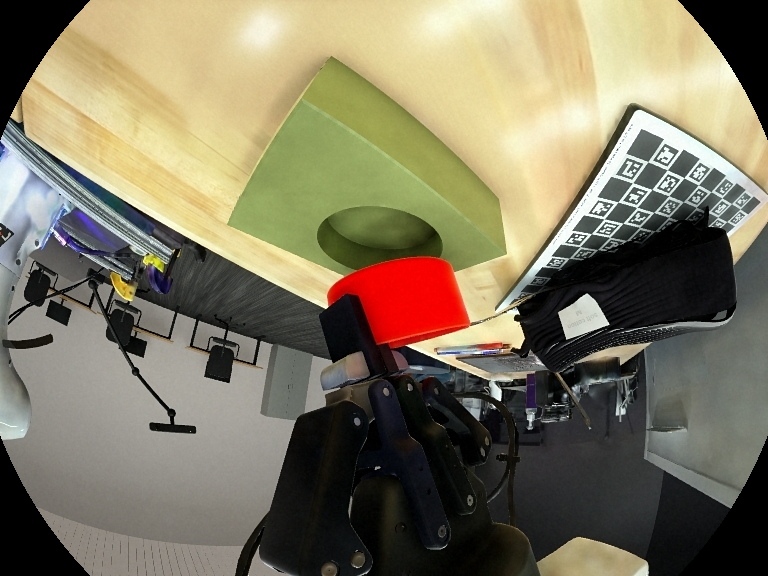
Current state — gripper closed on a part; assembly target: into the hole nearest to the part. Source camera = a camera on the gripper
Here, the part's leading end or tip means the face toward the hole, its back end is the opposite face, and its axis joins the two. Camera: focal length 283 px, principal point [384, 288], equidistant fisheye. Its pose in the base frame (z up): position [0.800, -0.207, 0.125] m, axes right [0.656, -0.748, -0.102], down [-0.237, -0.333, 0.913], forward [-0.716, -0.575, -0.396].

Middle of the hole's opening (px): [379, 246]
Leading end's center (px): [389, 281]
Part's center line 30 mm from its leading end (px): [401, 333]
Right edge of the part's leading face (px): [447, 269]
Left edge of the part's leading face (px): [327, 293]
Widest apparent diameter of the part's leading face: 125 px
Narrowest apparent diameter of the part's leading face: 35 px
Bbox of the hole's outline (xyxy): [316, 206, 442, 275]
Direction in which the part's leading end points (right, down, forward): [-0.22, -0.94, 0.25]
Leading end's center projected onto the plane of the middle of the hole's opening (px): [392, 250]
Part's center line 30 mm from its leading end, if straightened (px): [383, 333]
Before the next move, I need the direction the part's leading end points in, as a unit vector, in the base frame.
[-0.10, 0.33, -0.94]
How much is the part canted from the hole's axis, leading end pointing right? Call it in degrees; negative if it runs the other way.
-19
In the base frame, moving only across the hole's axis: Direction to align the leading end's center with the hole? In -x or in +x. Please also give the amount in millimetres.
-x, 3.0 mm
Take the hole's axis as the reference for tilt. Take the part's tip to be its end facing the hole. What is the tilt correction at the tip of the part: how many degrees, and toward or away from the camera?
8° away from the camera
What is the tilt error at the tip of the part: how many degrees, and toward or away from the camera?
8° toward the camera
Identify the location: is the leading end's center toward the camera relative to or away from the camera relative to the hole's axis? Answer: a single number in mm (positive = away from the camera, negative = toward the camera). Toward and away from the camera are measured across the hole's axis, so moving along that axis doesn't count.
+2.4
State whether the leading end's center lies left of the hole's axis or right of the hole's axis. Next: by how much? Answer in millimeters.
Right, 7.9 mm
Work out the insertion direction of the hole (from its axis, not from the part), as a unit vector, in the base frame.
[0.00, 0.00, -1.00]
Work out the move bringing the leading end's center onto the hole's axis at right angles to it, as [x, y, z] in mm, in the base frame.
[-3.0, 7.7, 0.0]
